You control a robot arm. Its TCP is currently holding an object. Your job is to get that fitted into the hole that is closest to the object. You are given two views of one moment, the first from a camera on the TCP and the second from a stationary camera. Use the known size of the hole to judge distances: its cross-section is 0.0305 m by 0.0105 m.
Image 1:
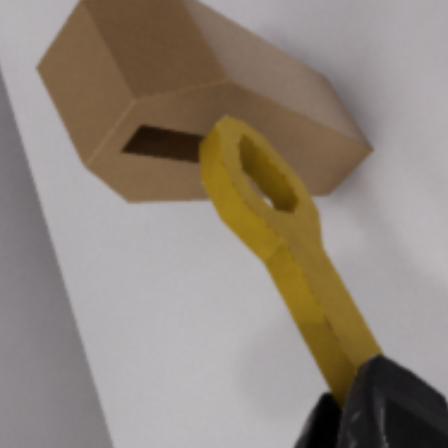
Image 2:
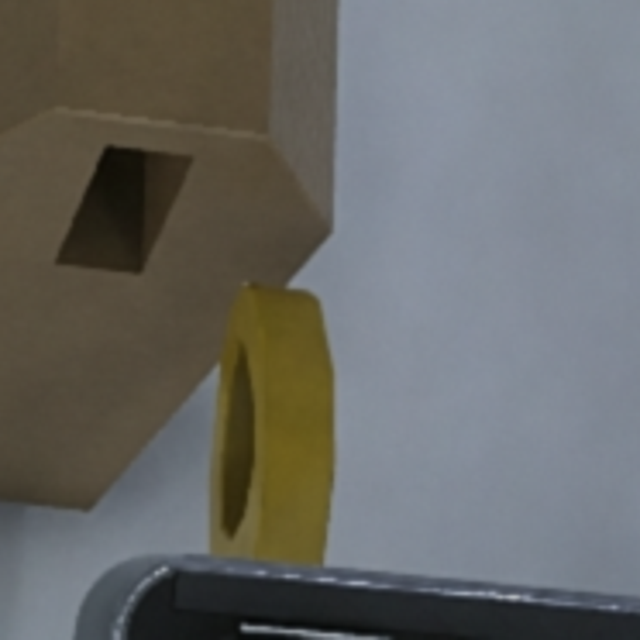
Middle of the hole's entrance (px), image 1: (176, 145)
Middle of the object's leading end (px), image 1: (225, 128)
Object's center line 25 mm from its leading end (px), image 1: (265, 203)
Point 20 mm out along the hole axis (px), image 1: (207, 203)
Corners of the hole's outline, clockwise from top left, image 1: (141, 124), (227, 140), (206, 164), (119, 152)
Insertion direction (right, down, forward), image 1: [-0.49, -0.81, 0.33]
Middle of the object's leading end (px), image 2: (270, 298)
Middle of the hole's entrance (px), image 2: (123, 210)
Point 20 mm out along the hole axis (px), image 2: (117, 364)
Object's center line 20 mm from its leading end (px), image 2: (271, 449)
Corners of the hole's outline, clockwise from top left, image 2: (105, 145), (195, 156), (141, 274), (53, 263)
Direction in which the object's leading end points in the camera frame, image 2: [0.00, -0.84, 0.54]
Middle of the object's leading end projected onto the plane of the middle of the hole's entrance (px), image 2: (272, 223)
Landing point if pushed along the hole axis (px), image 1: (208, 100)
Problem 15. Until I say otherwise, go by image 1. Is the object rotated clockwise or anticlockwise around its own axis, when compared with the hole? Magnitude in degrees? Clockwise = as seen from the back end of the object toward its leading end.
Clockwise, 1.4 deg
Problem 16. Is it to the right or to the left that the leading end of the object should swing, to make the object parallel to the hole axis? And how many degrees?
Left, 1.2 deg
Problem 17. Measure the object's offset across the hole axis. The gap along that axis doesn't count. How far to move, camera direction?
11.3 mm away from the camera.
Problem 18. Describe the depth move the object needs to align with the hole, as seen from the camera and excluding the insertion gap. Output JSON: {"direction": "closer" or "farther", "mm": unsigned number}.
{"direction": "farther", "mm": 11.3}
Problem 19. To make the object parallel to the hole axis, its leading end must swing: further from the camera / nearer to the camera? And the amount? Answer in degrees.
Nearer, 3.4 deg
